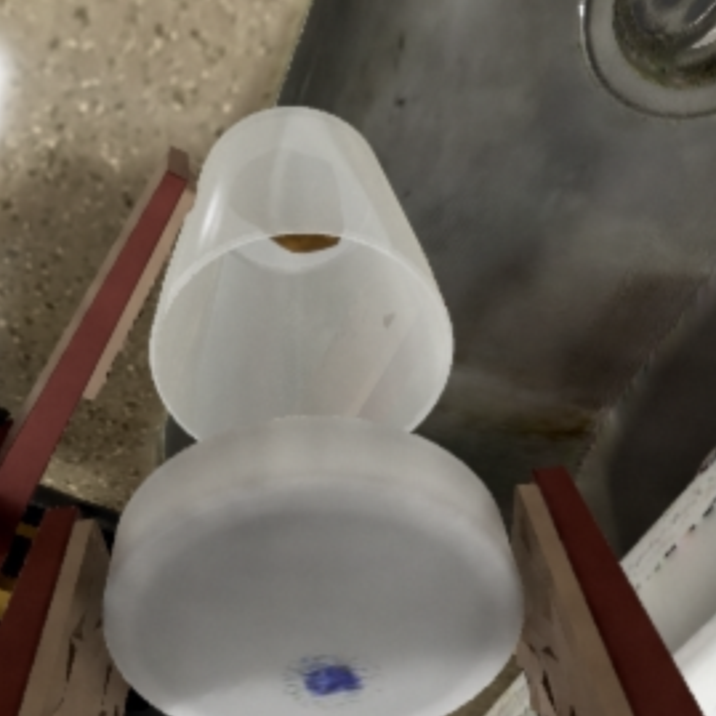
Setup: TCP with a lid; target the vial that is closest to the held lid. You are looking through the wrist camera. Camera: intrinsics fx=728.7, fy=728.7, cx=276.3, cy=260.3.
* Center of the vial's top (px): (301, 363)
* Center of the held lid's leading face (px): (309, 562)
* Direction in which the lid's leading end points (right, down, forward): [-0.01, -0.48, 0.88]
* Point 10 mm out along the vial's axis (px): (304, 415)
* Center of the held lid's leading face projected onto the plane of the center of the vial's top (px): (302, 429)

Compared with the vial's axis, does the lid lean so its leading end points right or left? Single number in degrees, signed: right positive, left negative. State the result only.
0

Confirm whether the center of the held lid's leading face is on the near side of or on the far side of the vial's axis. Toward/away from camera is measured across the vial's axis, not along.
Far side

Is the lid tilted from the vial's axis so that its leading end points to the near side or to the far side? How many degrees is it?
Far side, 1°
